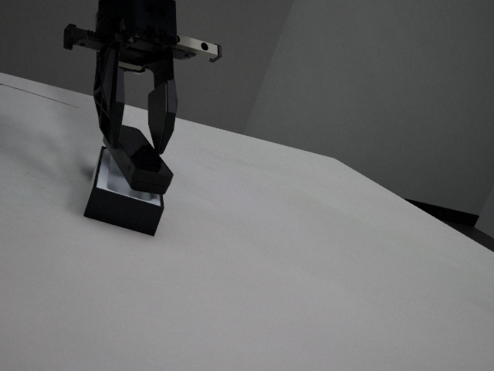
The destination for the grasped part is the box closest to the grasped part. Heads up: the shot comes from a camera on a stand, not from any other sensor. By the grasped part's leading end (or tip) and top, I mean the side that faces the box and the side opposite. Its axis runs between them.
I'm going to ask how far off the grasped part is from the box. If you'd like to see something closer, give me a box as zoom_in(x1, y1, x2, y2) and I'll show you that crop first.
zoom_in(90, 130, 190, 230)
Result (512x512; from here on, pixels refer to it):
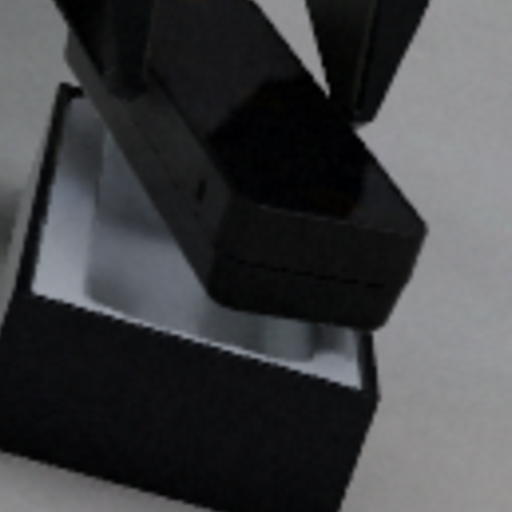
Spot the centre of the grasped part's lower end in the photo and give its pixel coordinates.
(213, 189)
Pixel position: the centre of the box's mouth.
(205, 224)
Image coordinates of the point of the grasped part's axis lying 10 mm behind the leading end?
(234, 123)
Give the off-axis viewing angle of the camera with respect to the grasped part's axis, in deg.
70
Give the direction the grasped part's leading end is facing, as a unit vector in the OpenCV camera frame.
[-0.35, 0.89, 0.30]
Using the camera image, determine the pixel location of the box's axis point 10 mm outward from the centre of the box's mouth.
(227, 158)
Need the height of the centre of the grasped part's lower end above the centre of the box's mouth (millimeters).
5
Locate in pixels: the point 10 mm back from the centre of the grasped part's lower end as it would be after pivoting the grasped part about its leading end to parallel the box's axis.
(235, 122)
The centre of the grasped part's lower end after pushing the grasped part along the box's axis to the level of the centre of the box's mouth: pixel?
(201, 223)
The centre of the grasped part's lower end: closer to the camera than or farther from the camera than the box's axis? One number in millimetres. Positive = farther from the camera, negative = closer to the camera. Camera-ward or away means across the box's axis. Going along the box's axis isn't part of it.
0
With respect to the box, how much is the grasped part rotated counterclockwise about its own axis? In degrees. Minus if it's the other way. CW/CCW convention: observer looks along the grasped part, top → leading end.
18
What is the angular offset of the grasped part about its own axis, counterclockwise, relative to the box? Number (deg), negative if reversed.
18
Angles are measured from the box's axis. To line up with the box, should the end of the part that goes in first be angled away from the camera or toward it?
toward
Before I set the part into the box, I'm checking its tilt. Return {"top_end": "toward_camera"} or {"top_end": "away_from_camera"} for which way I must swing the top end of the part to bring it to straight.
{"top_end": "away_from_camera"}
